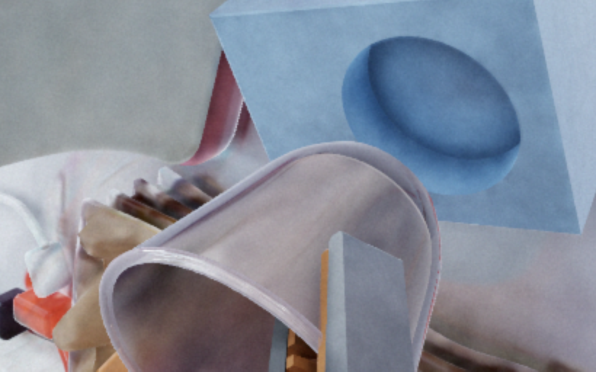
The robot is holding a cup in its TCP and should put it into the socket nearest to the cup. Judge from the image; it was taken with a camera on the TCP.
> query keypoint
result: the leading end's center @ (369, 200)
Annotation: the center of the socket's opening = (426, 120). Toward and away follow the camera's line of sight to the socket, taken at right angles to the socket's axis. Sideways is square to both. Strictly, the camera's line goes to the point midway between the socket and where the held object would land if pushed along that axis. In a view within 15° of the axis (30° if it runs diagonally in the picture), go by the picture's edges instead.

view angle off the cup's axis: 50°
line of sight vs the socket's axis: 42°
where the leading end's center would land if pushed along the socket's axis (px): (417, 129)
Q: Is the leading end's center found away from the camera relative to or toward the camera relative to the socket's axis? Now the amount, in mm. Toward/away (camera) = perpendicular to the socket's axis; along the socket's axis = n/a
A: away, 5 mm
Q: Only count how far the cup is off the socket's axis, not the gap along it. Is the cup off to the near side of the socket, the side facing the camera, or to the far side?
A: far
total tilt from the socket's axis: 1°
